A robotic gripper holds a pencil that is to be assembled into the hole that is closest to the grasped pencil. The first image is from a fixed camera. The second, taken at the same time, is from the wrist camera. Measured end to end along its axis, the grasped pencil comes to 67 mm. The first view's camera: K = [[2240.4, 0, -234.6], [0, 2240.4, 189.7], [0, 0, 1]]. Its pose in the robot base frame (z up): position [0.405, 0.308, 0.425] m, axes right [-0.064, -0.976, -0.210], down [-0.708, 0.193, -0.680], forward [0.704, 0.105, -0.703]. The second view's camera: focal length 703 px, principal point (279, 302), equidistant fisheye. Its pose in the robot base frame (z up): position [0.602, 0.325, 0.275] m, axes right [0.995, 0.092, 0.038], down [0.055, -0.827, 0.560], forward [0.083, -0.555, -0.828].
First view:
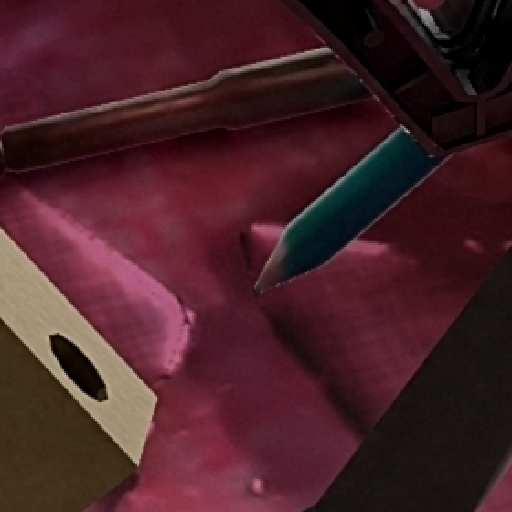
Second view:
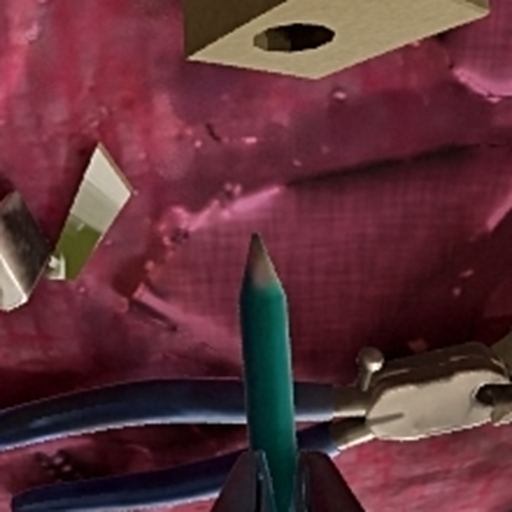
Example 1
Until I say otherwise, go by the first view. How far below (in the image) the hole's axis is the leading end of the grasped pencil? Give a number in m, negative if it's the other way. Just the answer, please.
0.0070
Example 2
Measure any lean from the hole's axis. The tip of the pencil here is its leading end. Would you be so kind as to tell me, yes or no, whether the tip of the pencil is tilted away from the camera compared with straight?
Yes
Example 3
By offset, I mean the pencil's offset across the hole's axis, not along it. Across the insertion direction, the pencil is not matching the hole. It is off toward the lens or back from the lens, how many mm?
Toward the lens, 3.5 mm.
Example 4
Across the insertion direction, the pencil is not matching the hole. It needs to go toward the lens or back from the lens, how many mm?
Back from the lens, 3.5 mm.
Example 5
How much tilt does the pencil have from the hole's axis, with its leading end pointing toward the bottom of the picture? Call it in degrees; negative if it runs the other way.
2
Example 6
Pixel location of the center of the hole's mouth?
(78, 367)
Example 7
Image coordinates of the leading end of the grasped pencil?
(256, 290)
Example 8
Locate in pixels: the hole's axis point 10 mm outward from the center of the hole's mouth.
(130, 325)
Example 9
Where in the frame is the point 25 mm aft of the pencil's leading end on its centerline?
(394, 171)
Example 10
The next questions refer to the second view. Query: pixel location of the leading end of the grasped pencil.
(255, 233)
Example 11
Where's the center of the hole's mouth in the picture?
(293, 38)
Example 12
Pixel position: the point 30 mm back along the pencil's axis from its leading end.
(269, 443)
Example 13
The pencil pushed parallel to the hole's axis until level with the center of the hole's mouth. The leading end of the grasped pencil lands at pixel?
(242, 46)
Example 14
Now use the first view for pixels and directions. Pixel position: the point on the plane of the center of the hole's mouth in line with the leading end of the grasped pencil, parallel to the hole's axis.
(103, 411)
